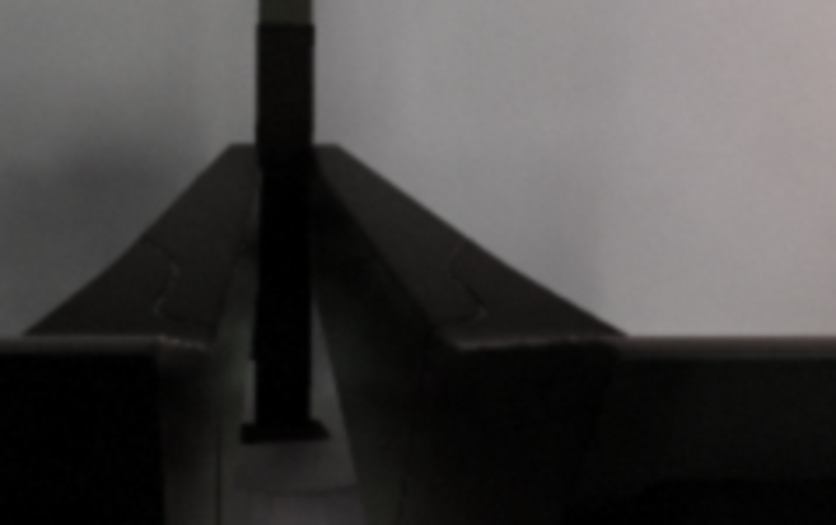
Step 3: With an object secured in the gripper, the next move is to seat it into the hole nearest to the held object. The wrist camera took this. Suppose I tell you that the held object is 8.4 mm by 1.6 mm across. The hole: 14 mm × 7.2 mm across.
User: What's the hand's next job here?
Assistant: Roll the object 5° anticlockwise, as seen from its tail end. Then slide it straight in.
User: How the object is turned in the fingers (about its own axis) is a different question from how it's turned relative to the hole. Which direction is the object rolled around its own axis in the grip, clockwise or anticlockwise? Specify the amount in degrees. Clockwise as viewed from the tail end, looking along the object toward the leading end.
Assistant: Unclear from this view: somewhere between 5° clockwise and 25° anticlockwise. I'd look again from closer, or from another side.
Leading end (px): (282, 426)
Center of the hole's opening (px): (281, 431)
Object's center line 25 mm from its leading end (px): (283, 262)
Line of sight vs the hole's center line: 66°
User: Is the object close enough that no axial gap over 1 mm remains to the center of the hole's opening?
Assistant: Yes
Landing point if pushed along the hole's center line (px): (282, 431)
